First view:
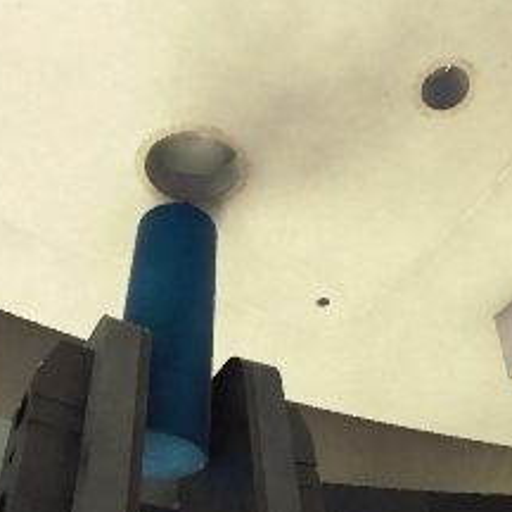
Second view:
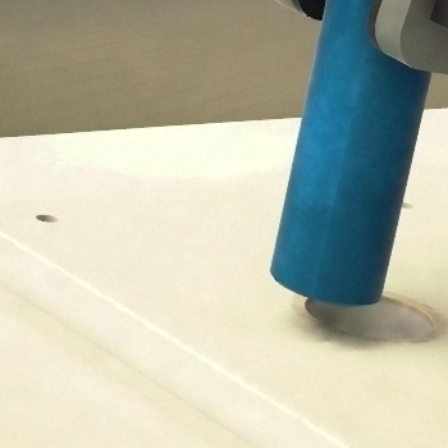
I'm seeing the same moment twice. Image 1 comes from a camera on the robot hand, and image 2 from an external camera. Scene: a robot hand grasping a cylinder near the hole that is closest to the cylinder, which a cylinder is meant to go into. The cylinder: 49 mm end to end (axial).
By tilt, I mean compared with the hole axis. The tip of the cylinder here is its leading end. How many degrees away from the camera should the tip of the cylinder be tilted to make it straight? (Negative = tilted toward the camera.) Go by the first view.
-4°
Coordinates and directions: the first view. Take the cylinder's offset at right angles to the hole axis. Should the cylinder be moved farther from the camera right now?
No
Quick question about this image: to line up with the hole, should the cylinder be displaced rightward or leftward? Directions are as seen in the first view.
It should be displaced rightward.
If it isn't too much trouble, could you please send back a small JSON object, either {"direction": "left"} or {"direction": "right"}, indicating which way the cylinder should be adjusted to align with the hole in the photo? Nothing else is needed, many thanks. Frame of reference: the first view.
{"direction": "right"}
